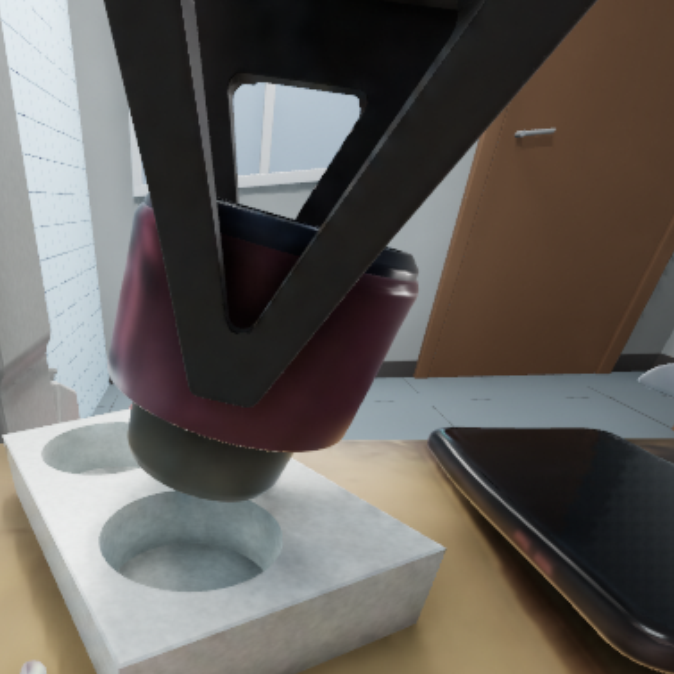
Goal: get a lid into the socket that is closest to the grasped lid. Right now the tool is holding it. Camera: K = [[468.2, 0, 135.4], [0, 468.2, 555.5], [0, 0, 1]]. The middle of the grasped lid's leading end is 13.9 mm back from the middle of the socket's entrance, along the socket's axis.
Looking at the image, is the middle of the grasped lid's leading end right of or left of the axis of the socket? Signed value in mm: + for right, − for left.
3

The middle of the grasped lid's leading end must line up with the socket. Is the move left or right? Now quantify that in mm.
3 mm left

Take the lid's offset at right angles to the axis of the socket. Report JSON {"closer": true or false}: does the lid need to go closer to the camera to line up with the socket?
{"closer": true}

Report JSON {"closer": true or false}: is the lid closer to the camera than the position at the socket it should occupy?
{"closer": false}

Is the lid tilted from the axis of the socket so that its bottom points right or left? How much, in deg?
16° left

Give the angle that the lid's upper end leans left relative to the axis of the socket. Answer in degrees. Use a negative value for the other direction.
-16

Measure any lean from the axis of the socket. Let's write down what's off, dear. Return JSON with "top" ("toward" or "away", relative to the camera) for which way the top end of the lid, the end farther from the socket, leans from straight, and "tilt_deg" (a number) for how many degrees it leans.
{"top": "toward", "tilt_deg": 2}
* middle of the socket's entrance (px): [189, 532]
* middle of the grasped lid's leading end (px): [199, 462]
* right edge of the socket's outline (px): [282, 533]
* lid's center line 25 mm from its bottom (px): [226, 386]
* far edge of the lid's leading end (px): [200, 432]
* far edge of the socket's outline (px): [190, 489]
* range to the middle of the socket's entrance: 14.4 cm
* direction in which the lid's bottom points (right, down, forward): [-0.21, 0.74, 0.63]
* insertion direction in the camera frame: [0.07, 0.80, 0.59]
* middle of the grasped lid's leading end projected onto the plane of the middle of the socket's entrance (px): [199, 500]
